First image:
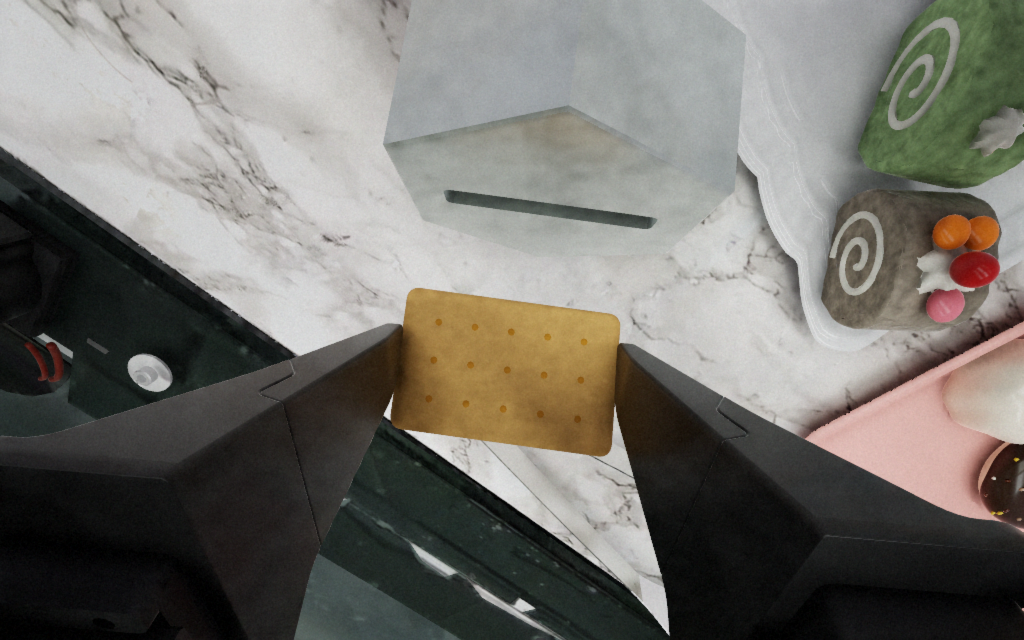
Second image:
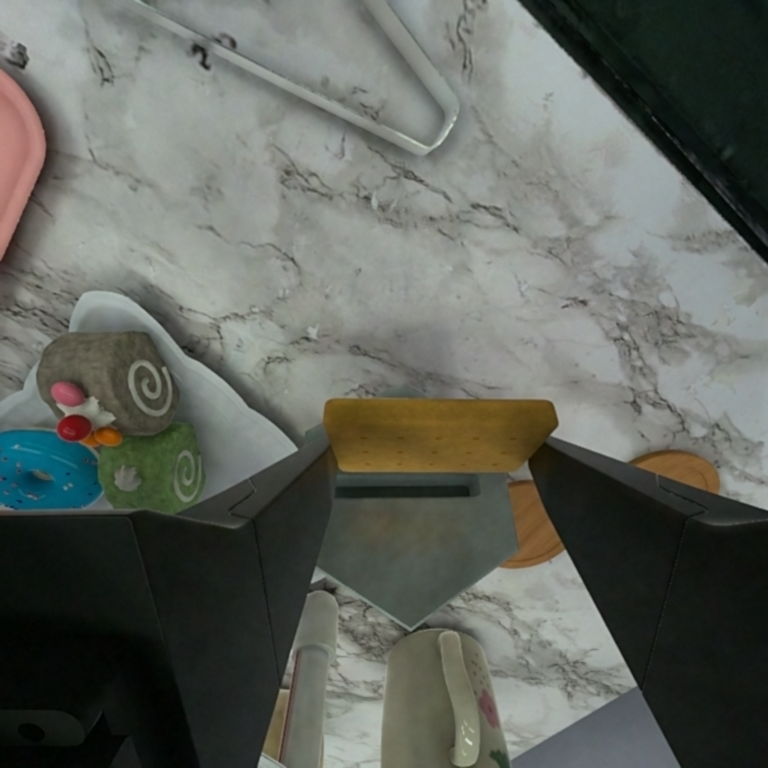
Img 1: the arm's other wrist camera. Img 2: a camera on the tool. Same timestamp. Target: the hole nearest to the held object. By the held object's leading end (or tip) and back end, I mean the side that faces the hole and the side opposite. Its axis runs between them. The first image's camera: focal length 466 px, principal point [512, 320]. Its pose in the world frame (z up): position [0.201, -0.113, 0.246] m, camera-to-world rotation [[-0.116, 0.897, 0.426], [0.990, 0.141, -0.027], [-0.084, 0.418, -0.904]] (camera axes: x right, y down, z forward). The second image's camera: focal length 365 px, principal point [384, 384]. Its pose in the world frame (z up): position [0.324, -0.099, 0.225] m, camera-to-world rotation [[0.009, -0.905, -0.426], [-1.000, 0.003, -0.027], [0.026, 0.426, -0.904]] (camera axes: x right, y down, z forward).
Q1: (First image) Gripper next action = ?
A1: Move the held object 5.8 mm to the right. Then guide it straight in.

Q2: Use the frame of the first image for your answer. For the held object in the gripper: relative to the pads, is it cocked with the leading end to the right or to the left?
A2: Right
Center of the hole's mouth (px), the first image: [548, 209]
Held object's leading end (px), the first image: [514, 301]
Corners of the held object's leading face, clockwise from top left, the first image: [409, 285], [620, 313], [614, 317], [414, 290]
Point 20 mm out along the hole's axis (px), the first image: [539, 278]
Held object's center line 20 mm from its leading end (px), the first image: [504, 375]
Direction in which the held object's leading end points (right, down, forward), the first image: [0.13, -0.98, 0.13]
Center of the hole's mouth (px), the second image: [404, 486]
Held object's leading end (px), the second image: [427, 462]
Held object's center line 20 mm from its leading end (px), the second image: [436, 437]
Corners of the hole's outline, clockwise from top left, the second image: [329, 475], [478, 473], [481, 497], [327, 498]
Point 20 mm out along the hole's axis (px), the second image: [408, 470]
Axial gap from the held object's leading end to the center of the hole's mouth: 27.4 mm
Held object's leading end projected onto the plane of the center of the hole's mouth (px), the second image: [419, 485]
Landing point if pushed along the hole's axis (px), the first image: [528, 207]

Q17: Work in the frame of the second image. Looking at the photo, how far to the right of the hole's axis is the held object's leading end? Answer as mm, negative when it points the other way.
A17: 5.3

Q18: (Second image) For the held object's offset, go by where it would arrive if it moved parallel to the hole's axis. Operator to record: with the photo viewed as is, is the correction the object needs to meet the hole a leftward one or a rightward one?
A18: Leftward
